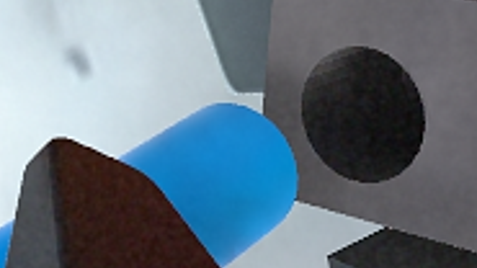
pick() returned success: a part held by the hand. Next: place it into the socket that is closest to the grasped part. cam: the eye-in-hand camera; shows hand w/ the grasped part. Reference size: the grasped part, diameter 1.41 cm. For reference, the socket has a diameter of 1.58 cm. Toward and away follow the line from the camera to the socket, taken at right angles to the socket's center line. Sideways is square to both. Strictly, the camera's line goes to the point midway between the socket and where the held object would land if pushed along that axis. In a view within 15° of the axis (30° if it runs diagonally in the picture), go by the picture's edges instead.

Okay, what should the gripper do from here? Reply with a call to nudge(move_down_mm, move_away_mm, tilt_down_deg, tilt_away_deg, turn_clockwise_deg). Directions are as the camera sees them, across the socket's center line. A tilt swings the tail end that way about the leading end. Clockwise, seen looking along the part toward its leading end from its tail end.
nudge(-0.2, -0.8, -6, 2, 0)
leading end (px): [237, 167]
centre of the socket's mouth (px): [361, 114]
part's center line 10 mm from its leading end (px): [191, 199]
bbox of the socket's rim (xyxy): [301, 46, 425, 182]
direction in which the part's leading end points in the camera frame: [0.46, -0.20, 0.87]
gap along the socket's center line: 26 mm
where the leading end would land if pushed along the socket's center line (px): [357, 118]
